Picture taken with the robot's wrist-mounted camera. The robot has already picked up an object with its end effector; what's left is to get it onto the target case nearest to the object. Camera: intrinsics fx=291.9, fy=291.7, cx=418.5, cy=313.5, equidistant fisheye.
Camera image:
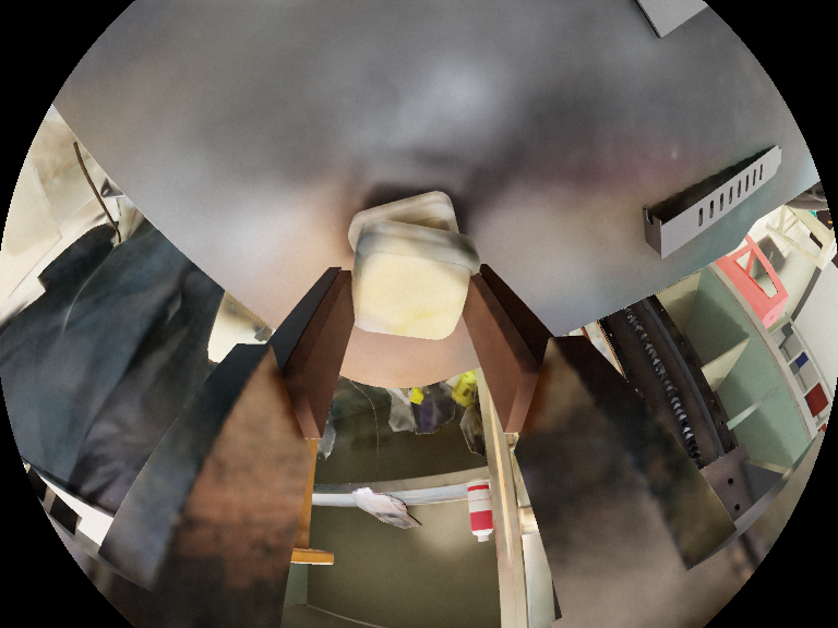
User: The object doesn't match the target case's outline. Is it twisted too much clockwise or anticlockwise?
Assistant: clockwise
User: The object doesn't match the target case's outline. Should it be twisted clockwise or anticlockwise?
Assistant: anticlockwise
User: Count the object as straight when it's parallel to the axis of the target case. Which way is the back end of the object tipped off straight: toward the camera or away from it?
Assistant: The back end is tipped toward the camera.
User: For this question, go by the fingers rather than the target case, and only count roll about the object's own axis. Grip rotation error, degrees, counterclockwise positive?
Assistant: -12°
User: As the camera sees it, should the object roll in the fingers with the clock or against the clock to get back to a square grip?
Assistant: against the clock
